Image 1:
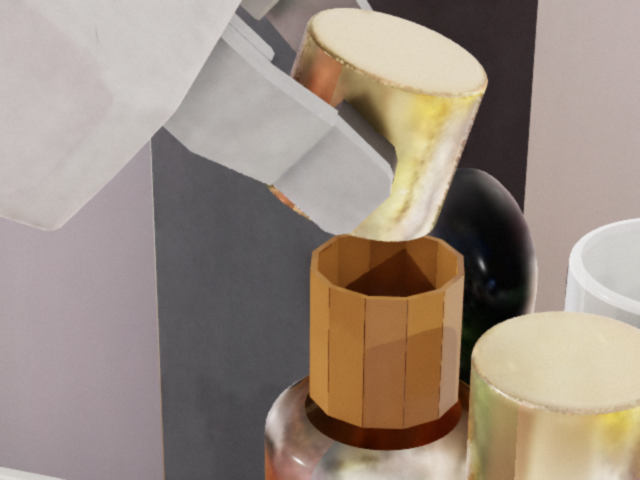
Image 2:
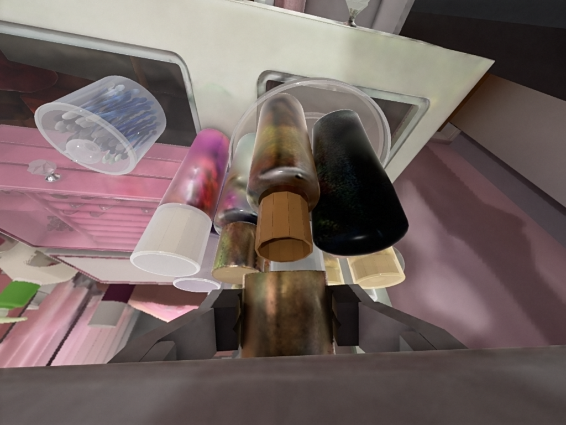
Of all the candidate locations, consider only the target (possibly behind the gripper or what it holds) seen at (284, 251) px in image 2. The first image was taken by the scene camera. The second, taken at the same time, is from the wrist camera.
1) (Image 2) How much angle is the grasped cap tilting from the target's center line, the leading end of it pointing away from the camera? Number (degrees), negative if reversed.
-17
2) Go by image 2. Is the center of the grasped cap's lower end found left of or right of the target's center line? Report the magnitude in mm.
0 mm
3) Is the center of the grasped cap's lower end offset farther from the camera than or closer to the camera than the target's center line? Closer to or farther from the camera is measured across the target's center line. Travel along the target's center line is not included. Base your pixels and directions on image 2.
closer
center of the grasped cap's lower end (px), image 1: [348, 192]
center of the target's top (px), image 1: [387, 262]
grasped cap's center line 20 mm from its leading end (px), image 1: [377, 110]
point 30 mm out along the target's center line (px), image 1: [391, 135]
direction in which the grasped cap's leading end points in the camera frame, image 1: [-0.29, 0.84, 0.45]
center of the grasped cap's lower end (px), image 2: [285, 273]
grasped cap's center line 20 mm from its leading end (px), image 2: [286, 320]
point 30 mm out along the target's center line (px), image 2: [286, 308]
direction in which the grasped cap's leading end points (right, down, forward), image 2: [-0.03, -0.93, 0.38]
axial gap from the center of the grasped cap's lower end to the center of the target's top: 16 mm
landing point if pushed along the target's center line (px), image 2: [284, 243]
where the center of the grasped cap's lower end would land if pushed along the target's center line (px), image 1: [347, 259]
